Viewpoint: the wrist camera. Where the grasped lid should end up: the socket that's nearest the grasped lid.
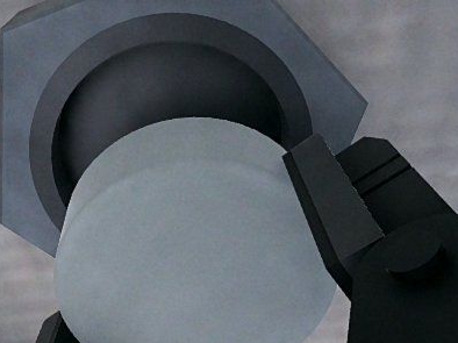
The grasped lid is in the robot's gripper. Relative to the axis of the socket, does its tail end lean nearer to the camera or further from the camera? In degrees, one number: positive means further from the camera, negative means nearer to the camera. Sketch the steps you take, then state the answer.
If it were straight, the grasped lid would be seen about 33° from end-on
It's seen about 34° from end-on
Its tail end leans 34 - 33 = 1° further from the camera, so its leading end points nearer to the camera
=> 1
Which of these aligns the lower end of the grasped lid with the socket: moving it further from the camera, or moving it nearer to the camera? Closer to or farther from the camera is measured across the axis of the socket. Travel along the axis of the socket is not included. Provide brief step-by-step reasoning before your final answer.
Leading end at (190, 236), socket at (171, 168)
Gap along the axis ≈ 18.1 mm
Pushed straight in, it lands at (185, 194)
Its miss has a component of 27.5 px further from the camera
Scale that way ≈ 3.98 px/mm
Offset = 27.5 / 3.98 = 6.9 mm
=> nearer
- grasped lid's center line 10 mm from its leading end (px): (193, 265)
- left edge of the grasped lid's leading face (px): (68, 248)
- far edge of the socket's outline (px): (181, 264)
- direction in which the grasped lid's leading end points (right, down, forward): [-0.02, -0.62, 0.79]
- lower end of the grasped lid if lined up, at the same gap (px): (174, 208)
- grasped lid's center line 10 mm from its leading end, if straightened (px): (193, 265)
